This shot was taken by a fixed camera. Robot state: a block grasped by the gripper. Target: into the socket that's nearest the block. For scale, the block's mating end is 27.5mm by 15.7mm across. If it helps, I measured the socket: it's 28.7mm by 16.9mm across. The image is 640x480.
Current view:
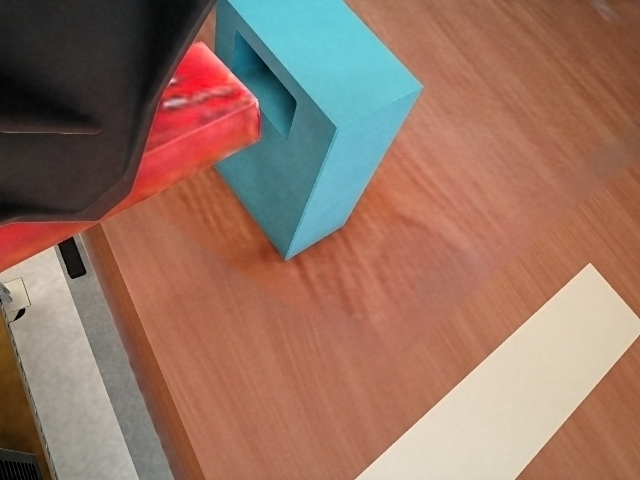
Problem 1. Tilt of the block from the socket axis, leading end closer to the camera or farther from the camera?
Closer

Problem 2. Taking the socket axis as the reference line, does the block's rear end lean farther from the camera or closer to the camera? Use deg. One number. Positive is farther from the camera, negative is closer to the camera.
3
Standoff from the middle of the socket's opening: 8.9 mm

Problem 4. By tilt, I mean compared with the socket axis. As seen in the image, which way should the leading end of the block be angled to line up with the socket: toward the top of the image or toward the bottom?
bottom
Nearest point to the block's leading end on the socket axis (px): (235, 97)
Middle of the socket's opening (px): (262, 86)
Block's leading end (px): (232, 90)
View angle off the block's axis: 69 degrees
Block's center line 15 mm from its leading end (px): (184, 112)
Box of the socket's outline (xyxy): [231, 28, 297, 141]

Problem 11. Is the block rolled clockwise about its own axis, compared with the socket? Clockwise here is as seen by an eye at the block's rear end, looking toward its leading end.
No

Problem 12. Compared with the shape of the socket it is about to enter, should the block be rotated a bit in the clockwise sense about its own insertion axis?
Yes
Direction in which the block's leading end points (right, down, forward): [0.78, -0.50, 0.37]

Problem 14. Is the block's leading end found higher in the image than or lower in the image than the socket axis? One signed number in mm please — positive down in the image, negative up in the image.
-2.0

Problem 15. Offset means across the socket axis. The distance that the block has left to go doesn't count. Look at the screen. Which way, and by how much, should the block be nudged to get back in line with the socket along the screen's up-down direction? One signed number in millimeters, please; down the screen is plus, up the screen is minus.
+2.0 mm
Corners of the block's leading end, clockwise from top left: (202, 38), (261, 98), (262, 141), (209, 83)
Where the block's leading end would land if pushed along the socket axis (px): (259, 79)

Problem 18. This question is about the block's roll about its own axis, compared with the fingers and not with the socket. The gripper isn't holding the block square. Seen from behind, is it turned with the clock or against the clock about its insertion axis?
It's turned against the clock.

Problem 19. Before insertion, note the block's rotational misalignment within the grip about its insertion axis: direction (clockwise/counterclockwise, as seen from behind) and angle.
Counterclockwise, 11°
